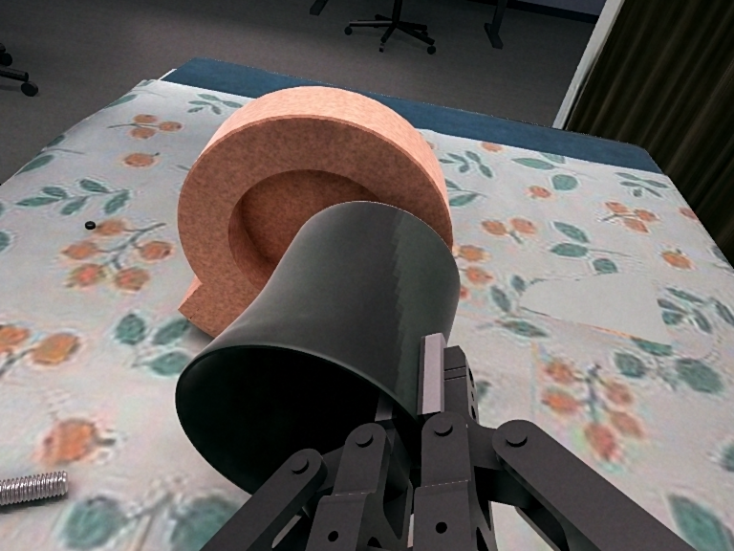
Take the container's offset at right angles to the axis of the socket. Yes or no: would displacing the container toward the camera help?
Yes
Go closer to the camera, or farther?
Closer.
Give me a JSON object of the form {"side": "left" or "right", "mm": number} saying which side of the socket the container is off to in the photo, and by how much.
{"side": "right", "mm": 30.0}
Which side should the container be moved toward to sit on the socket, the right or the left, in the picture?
left
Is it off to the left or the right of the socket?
right
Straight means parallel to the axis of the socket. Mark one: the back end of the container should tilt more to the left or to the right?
right
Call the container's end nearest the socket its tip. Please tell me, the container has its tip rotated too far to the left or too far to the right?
Too far to the right.
